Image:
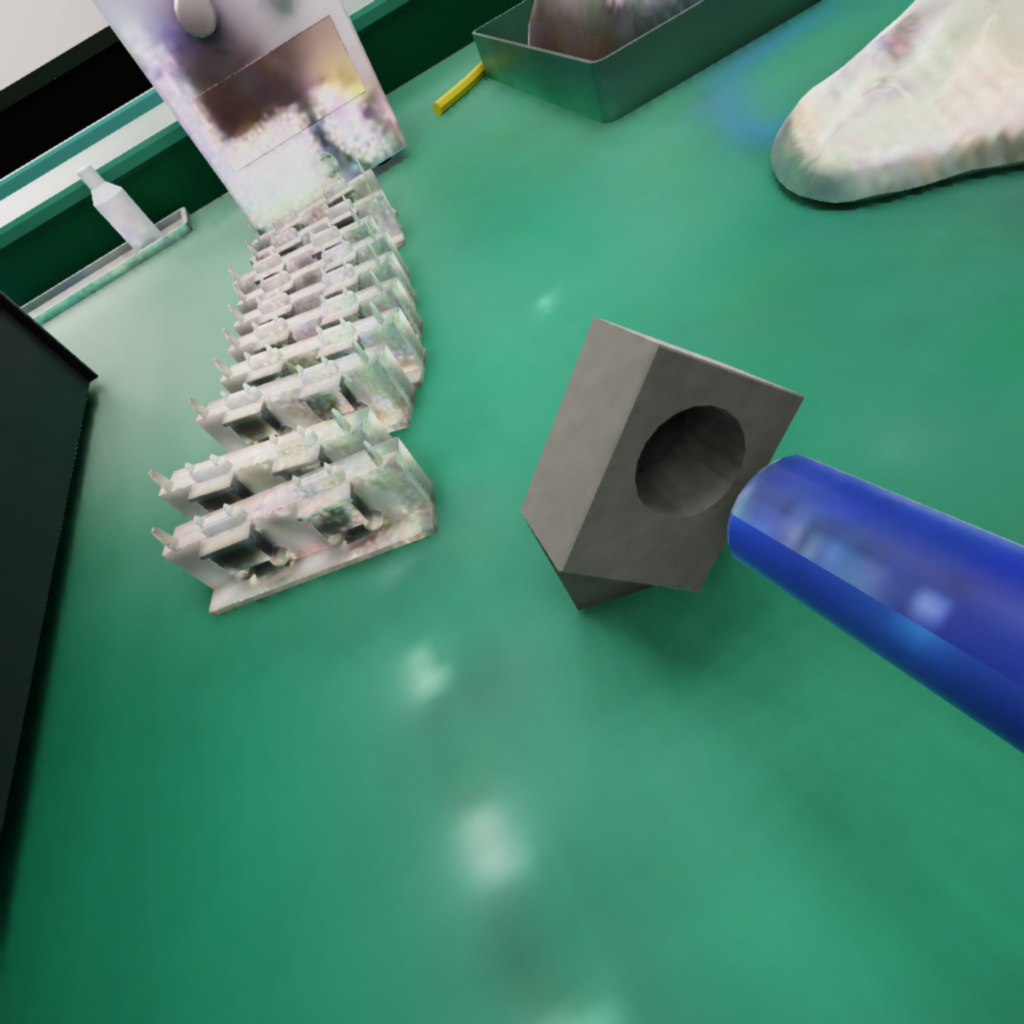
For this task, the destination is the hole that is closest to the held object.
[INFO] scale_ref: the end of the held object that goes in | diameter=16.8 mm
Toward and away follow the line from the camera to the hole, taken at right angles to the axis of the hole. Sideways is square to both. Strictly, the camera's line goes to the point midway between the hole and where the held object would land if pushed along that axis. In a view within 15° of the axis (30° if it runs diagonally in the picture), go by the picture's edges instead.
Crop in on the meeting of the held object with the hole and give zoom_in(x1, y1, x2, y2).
zoom_in(424, 190, 1024, 790)
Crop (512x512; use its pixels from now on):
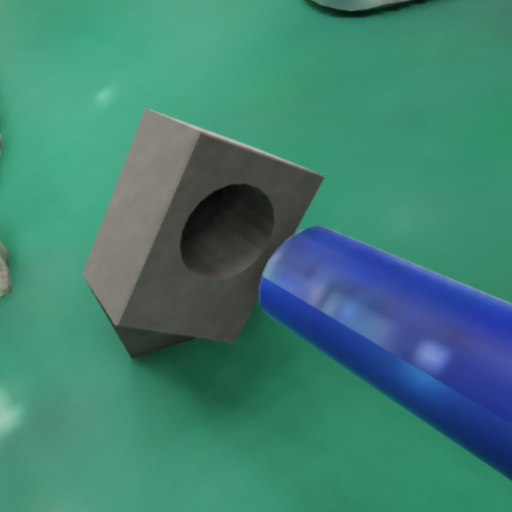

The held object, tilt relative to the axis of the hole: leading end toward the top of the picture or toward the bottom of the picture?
down

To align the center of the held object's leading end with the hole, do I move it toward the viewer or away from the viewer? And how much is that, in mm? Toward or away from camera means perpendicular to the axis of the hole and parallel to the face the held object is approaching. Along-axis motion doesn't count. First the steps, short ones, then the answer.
Leading end at [292, 270], hole at [228, 234]
Gap along the axis ≈ 19.4 mm
Pushed straight in, it lands at [227, 225]
Its miss has a component of 6.2 px toward the viewer
Scale that way ≈ 3.94 px/mm
Offset = 6.2 / 3.94 = 1.6 mm
Answer: 1.6 mm away

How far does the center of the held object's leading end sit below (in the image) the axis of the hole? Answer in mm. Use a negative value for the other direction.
-1.3

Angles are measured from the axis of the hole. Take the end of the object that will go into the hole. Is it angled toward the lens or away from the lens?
Toward the lens

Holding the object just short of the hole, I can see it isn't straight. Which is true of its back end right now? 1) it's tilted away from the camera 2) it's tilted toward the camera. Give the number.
1

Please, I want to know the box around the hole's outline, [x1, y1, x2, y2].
[180, 183, 273, 281]

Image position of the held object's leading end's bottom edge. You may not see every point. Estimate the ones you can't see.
[262, 313]

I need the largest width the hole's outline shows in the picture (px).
108

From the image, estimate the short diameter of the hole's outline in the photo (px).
80

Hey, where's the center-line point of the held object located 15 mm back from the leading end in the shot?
[380, 318]

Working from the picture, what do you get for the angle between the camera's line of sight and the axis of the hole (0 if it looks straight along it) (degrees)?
41

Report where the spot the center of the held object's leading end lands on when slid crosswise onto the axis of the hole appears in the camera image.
[292, 280]
